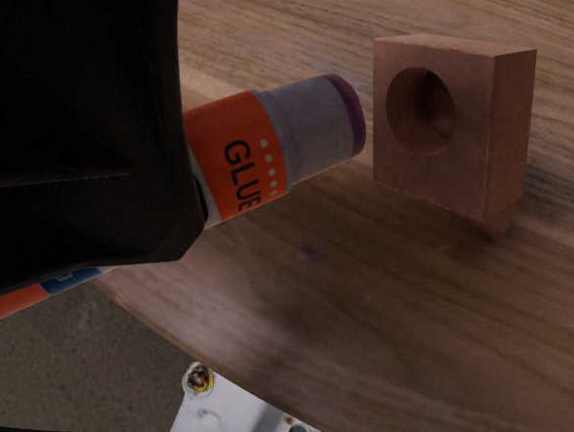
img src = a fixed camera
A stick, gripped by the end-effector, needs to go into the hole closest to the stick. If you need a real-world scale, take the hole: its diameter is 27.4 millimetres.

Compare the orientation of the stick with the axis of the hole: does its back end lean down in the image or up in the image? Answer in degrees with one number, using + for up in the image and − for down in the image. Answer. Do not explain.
-4

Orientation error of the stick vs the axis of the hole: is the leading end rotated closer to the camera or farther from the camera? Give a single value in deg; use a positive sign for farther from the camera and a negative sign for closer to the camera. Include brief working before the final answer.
If it were straight, the stick would be seen about 50° from end-on
It's seen about 63° from end-on
Its back end leans 63 - 50 = 13° farther from the camera, so its leading end points closer to the camera
Answer: -13

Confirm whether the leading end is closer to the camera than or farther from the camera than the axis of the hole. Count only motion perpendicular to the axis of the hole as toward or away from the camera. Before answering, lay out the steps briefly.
Leading end at (346, 112), hole at (418, 111)
Gap along the axis ≈ 24.4 mm
Pushed straight in, it lands at (405, 97)
Its miss has a component of 8.9 px farther from the camera
Scale that way ≈ 2.43 px/mm
Offset = 8.9 / 2.43 = 3.7 mm
Answer: farther

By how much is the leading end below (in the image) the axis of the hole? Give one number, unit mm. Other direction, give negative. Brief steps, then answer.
Leading end at (346, 112), hole at (418, 111)
Gap along the axis ≈ 24.4 mm
Pushed straight in, it lands at (405, 97)
Its miss has a component of 17.0 px up in the image
Scale that way ≈ 3.29 px/mm
Offset = 17.0 / 3.29 = 5.2 mm
Answer: -5.2
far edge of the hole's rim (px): (387, 119)
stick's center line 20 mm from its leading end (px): (280, 136)
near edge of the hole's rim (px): (453, 103)
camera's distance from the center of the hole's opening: 14.8 cm
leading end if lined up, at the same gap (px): (359, 129)
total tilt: 13°
